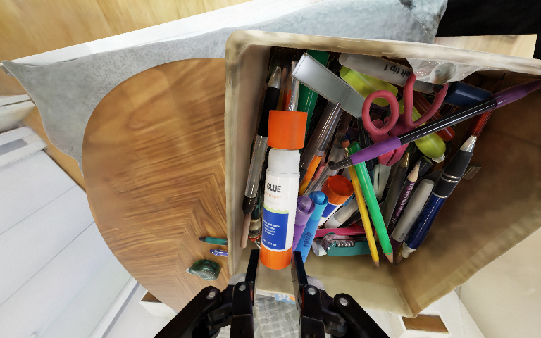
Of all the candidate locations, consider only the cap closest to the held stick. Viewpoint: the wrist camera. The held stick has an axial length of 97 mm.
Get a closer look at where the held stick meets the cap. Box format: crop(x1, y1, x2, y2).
crop(220, 120, 360, 260)
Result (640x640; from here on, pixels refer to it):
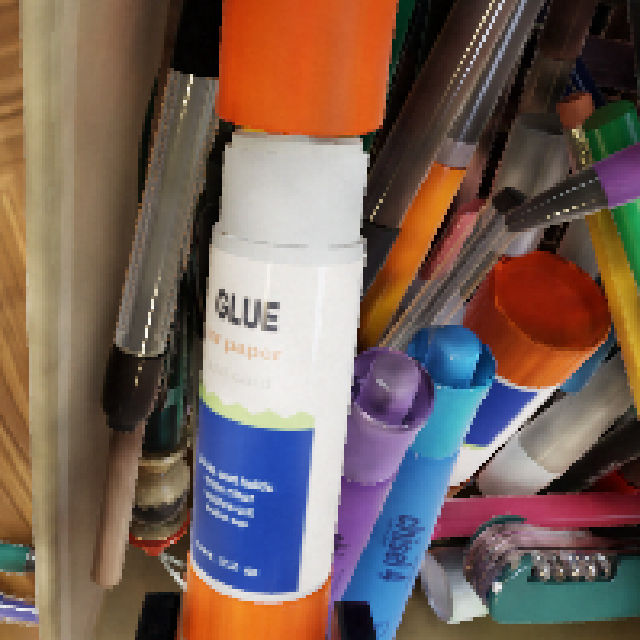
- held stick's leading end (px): [297, 131]
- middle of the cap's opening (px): [298, 118]
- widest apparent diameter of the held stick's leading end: 132 px
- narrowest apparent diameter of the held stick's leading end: 7 px
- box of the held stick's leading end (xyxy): [232, 125, 364, 137]
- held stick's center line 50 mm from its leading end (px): [276, 412]
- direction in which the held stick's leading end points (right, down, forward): [0.06, -0.98, -0.17]
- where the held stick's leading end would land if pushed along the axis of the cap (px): [298, 117]

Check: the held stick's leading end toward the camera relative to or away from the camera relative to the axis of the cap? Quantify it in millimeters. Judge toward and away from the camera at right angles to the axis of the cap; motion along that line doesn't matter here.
Can't tell exactly from this view: somewhere between 7.0 mm toward and 7.0 mm away. I'd look again from closer, or from another side.

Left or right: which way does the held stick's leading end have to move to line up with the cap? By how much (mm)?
0.0 mm

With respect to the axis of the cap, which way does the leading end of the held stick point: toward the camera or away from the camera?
away
